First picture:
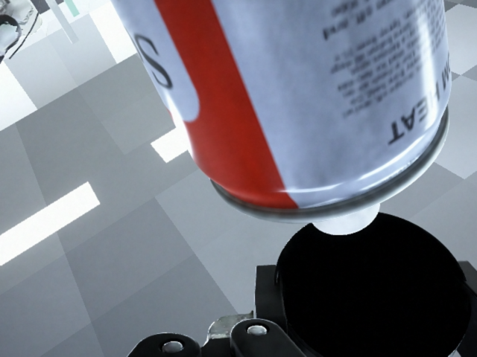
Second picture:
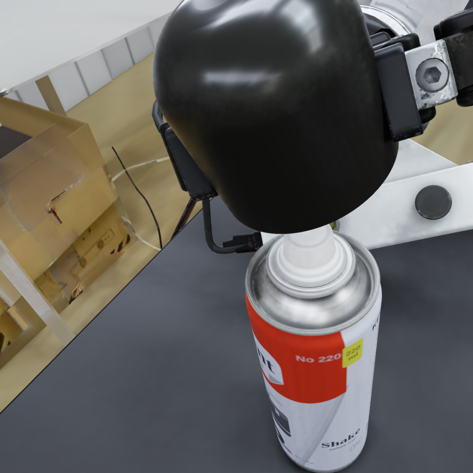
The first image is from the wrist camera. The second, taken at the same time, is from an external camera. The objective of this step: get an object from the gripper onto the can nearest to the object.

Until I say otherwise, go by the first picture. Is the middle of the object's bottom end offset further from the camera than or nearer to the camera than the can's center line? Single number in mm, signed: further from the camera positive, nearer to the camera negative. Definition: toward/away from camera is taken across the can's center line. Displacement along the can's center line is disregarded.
1.4
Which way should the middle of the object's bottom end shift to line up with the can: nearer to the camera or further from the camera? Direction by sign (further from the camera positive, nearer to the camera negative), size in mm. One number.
-1.4
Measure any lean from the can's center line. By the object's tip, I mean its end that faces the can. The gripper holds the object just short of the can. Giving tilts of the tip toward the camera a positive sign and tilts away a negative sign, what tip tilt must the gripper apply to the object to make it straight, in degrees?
-7°
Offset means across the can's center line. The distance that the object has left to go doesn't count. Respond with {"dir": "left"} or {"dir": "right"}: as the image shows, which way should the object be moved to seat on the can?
{"dir": "left"}
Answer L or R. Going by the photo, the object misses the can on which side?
R
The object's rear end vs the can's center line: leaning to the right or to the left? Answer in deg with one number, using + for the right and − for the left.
-16
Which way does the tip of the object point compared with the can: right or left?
Right
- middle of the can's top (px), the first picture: [345, 210]
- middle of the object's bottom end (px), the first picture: [370, 283]
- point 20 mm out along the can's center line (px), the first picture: [361, 262]
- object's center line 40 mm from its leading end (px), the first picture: [354, 349]
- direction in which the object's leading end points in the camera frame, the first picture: [-0.05, -0.69, -0.73]
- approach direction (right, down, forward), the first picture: [-0.33, -0.71, -0.62]
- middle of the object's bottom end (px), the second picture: [305, 160]
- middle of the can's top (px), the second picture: [308, 231]
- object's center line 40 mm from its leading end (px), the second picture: [247, 43]
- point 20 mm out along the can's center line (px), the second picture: [305, 187]
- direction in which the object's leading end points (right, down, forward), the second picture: [0.44, 0.57, 0.69]
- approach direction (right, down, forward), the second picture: [0.15, 0.69, 0.71]
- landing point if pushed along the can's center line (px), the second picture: [309, 234]
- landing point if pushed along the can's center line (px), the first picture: [346, 205]
